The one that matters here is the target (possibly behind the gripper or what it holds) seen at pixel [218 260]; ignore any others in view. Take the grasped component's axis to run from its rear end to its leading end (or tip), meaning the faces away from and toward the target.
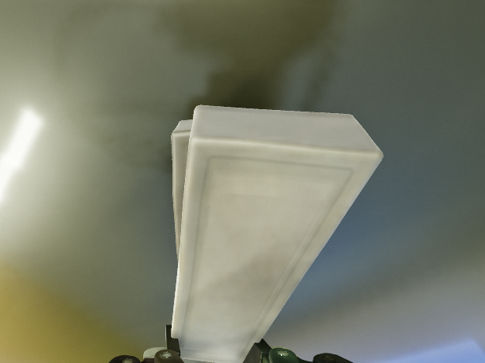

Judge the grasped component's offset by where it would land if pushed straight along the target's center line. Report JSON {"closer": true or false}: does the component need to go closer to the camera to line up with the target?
{"closer": false}
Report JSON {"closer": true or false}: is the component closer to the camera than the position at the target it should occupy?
{"closer": true}
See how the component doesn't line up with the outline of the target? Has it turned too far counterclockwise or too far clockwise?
clockwise
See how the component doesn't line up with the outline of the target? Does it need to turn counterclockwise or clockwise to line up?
counterclockwise
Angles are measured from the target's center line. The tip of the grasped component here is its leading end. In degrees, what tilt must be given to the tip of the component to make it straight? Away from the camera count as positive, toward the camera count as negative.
+8°
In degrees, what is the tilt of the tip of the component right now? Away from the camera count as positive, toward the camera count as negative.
-8°
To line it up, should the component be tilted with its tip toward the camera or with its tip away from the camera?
Tilt it 8° with its tip away from the camera.
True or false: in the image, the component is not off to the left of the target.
True
